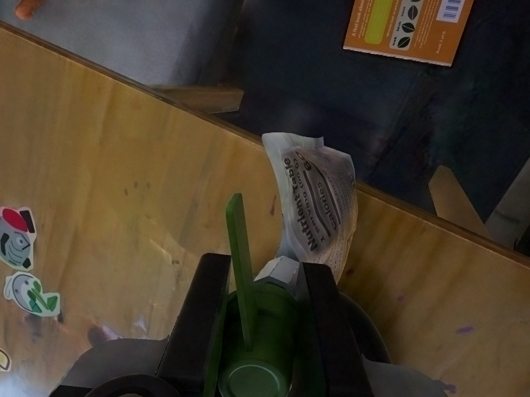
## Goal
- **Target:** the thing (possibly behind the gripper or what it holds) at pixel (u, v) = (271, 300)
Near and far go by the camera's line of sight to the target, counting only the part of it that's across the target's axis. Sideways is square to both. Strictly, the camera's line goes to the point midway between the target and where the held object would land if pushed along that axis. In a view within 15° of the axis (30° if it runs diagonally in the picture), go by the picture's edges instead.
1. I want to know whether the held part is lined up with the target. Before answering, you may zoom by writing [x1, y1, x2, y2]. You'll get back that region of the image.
[150, 197, 350, 397]
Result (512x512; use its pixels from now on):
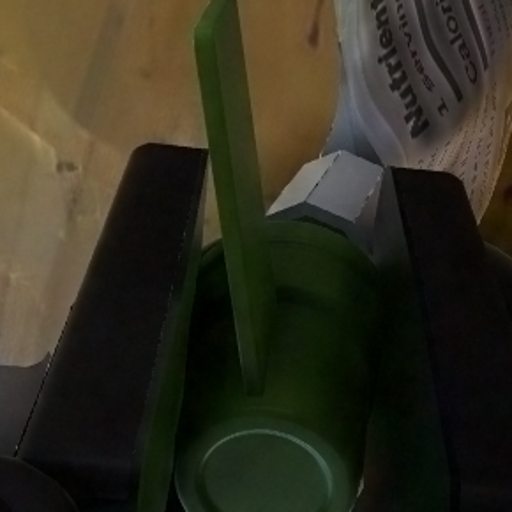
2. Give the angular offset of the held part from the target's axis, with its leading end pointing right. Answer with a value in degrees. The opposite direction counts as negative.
-13.0
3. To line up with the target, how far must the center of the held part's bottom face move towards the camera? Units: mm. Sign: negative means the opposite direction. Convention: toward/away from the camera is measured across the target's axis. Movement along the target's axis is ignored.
2.2
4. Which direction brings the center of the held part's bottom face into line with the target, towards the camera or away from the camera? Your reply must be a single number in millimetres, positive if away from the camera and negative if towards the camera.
-2.2
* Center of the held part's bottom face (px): (289, 307)
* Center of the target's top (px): (312, 264)
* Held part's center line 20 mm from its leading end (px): (261, 486)
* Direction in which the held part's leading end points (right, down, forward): [0.09, -0.29, 0.95]
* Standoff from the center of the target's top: 4.2 mm
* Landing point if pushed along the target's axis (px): (303, 282)
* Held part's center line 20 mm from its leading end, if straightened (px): (195, 464)
